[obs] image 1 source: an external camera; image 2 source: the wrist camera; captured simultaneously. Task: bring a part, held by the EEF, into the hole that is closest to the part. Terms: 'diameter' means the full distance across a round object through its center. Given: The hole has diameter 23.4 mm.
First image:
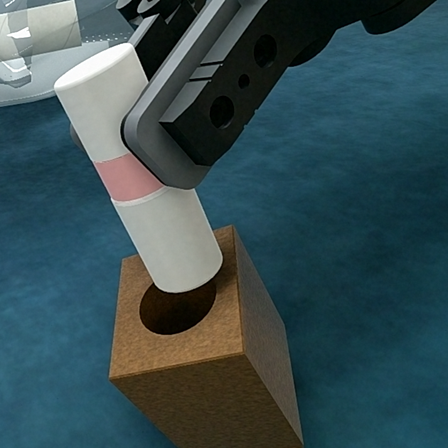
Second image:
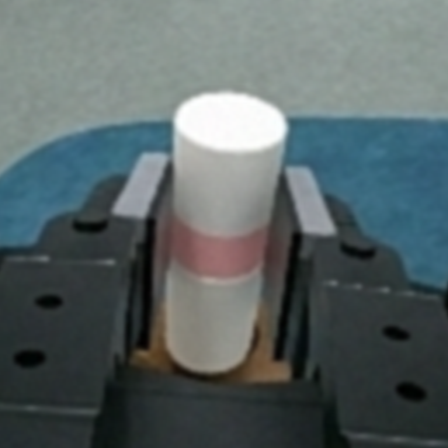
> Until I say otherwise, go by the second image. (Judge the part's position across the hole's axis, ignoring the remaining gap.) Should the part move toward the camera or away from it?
away
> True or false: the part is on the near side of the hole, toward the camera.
True
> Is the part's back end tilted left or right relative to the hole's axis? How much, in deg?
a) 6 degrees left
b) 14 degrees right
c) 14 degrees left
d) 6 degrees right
d
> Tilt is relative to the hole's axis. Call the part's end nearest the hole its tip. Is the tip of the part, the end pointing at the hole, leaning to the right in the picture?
No
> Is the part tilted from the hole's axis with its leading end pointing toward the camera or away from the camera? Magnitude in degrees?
10 degrees away
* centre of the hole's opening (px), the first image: (176, 299)
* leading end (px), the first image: (188, 270)
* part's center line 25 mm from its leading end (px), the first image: (153, 195)
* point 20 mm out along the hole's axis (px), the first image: (144, 254)
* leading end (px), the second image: (207, 341)
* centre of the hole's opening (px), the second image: (212, 335)
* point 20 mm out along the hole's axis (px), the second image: (209, 268)
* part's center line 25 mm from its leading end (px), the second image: (215, 263)
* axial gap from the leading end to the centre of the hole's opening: 5 mm
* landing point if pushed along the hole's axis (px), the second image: (208, 356)
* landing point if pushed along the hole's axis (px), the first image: (195, 280)
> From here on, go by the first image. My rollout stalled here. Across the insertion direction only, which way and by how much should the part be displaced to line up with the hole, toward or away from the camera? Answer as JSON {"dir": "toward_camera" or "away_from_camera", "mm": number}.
{"dir": "toward_camera", "mm": 2}
